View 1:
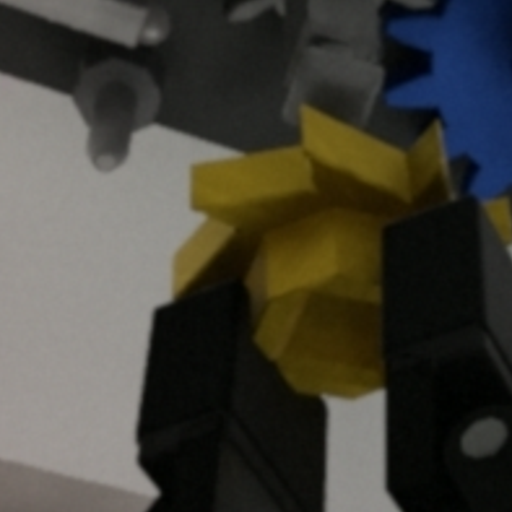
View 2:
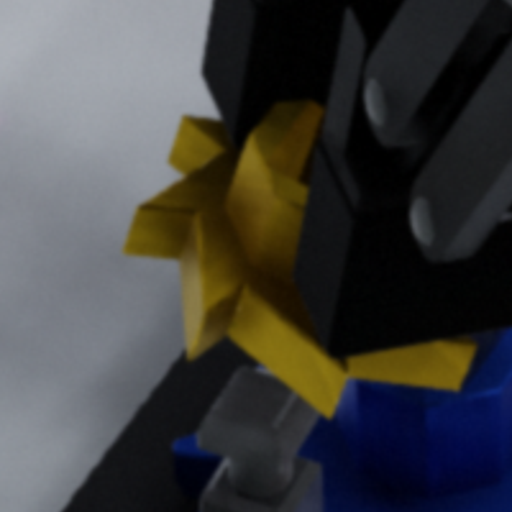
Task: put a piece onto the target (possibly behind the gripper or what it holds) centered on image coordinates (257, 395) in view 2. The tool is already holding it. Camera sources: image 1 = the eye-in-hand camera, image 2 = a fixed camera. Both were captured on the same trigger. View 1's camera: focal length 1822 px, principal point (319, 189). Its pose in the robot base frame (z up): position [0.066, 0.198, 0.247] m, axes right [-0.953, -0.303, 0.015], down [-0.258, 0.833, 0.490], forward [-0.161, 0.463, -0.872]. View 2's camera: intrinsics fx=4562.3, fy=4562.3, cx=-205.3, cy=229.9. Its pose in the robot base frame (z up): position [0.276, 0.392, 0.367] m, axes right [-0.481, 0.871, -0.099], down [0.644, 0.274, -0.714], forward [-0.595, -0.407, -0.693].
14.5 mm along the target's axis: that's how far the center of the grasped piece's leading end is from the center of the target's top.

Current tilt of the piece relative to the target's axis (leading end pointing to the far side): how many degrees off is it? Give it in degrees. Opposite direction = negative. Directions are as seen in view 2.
+1
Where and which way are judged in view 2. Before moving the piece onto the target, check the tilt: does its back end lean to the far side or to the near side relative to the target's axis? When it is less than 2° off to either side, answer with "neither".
neither
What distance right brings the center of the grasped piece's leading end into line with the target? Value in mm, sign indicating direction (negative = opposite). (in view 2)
-4.7
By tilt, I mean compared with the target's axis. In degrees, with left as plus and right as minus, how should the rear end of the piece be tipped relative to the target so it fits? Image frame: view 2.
+16°
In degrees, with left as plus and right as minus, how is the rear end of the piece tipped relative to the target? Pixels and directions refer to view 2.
-16°
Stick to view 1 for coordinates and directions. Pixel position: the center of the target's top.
(333, 109)
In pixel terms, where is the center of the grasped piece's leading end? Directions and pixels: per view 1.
(338, 225)
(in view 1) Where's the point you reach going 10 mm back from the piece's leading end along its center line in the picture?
(343, 307)
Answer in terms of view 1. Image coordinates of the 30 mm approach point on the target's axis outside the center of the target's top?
(341, 271)
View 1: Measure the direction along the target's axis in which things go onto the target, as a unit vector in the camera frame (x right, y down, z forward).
[-0.01, -0.49, 0.87]
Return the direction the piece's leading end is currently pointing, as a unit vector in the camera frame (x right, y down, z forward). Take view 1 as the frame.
[-0.03, -0.71, 0.70]
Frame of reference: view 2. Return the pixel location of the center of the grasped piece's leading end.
(309, 276)
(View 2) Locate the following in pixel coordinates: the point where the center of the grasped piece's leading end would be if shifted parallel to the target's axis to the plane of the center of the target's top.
(313, 398)
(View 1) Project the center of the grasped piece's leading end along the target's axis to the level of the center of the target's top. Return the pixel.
(334, 151)
